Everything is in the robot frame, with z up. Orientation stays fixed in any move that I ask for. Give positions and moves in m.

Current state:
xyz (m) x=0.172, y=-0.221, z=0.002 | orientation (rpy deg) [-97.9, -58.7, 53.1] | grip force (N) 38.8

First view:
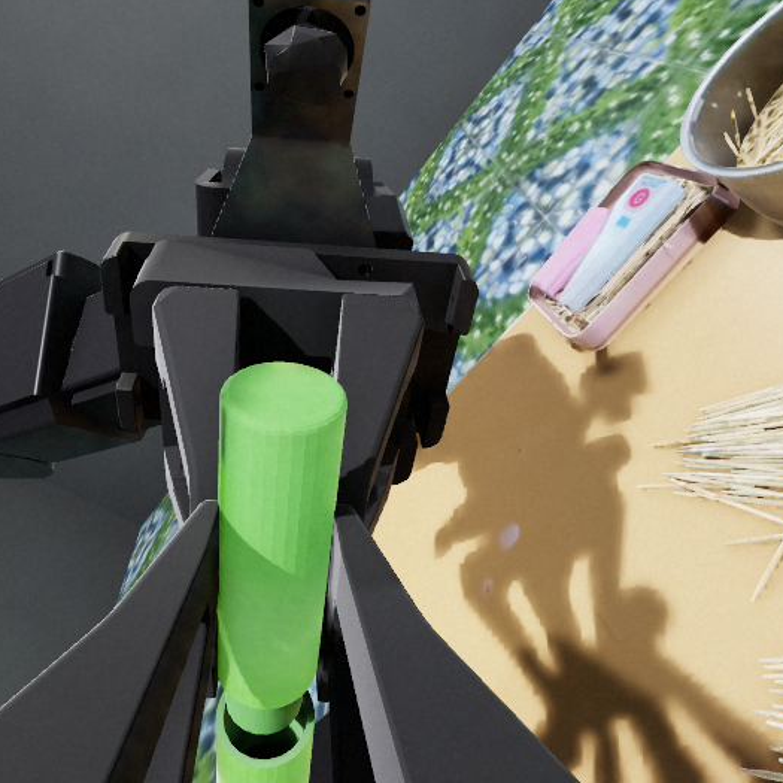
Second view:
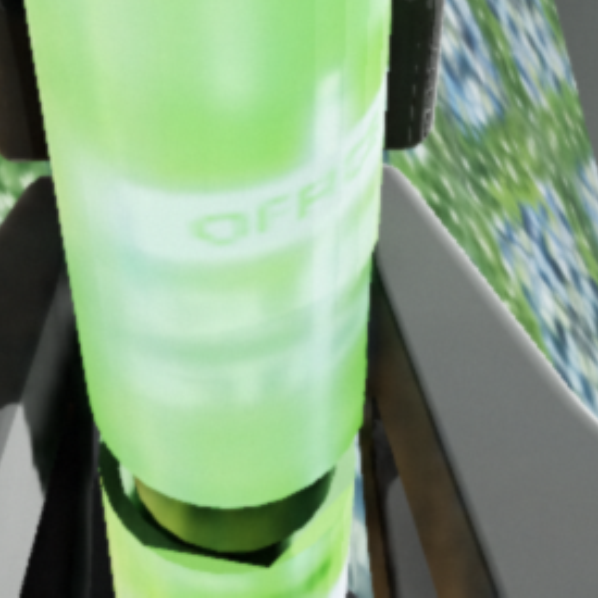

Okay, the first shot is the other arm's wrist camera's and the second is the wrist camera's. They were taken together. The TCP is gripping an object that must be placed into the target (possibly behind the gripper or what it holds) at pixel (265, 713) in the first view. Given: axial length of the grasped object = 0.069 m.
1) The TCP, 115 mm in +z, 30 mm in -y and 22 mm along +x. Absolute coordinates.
x=0.194, y=-0.251, z=0.117
